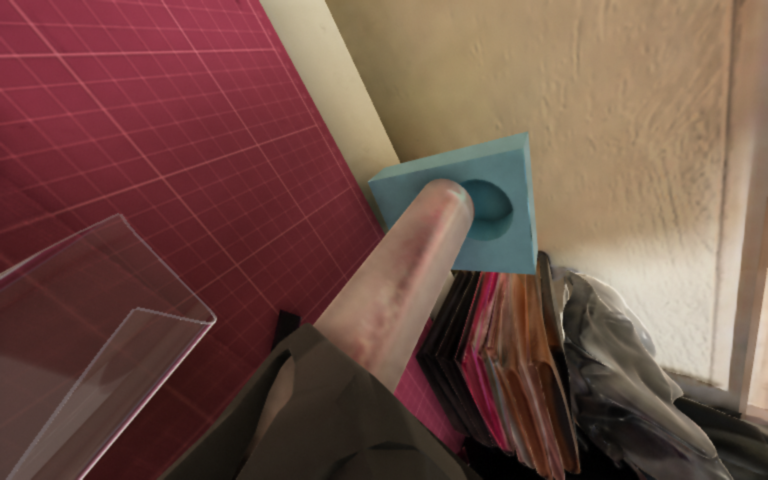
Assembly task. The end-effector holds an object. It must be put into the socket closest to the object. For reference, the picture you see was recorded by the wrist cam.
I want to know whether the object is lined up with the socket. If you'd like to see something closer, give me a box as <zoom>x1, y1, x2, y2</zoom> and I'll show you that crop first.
<zoom>260, 100, 590, 430</zoom>
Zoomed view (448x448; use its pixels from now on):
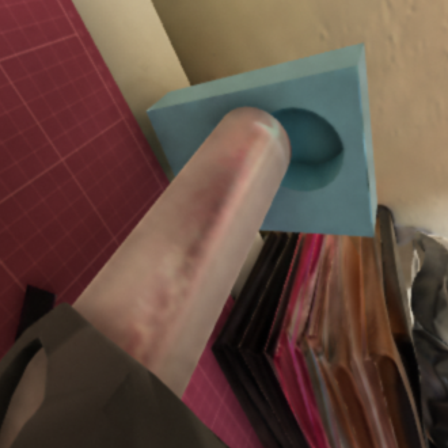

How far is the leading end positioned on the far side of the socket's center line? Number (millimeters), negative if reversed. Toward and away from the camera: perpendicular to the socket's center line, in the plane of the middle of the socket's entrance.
5.2

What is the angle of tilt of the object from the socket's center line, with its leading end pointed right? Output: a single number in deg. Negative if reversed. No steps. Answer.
1

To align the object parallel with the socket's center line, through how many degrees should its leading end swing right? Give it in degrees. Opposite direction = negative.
-1

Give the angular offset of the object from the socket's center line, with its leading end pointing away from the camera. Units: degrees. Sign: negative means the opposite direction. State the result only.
-1

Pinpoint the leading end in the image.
(253, 146)

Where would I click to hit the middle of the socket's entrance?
(296, 152)

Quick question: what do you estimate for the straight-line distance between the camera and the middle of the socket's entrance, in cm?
17.2 cm

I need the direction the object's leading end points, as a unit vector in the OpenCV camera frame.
[0.49, -0.60, 0.63]

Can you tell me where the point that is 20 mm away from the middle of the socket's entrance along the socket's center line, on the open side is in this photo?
(286, 175)

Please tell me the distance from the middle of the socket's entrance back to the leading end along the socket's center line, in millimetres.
2.1

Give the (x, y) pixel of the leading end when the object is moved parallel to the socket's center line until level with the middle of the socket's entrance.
(254, 144)

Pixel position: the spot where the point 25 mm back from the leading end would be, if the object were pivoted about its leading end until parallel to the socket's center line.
(236, 173)
